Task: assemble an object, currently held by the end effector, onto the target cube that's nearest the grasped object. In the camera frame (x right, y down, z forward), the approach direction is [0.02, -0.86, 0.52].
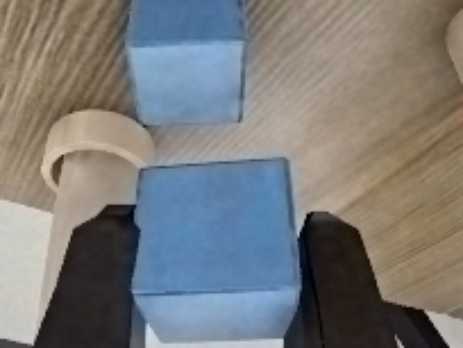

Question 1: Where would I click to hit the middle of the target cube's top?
(188, 87)
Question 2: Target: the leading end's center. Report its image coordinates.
(219, 201)
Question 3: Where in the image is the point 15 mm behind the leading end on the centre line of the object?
(220, 264)
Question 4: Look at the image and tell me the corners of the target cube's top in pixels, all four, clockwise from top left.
(123, 43), (248, 40), (244, 125), (138, 127)
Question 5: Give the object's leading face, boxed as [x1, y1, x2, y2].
[136, 155, 289, 237]
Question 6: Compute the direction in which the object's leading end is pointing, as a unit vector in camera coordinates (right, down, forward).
[0.02, -0.86, 0.51]
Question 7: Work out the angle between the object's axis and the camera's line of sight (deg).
58.4
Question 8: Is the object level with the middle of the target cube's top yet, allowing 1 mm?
no
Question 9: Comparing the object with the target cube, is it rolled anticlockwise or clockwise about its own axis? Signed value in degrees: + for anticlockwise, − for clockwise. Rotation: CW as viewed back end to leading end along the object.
5.2
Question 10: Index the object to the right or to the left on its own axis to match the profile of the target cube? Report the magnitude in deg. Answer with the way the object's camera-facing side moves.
5.2 degrees right
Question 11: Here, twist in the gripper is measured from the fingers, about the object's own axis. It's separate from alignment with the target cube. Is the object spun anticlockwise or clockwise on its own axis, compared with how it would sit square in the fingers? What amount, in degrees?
7.0 degrees anticlockwise
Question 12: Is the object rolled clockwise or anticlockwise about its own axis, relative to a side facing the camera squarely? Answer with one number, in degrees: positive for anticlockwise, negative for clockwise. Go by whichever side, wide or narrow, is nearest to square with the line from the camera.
4.7
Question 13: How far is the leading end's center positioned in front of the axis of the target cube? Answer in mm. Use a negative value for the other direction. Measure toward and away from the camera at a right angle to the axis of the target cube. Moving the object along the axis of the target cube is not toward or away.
0
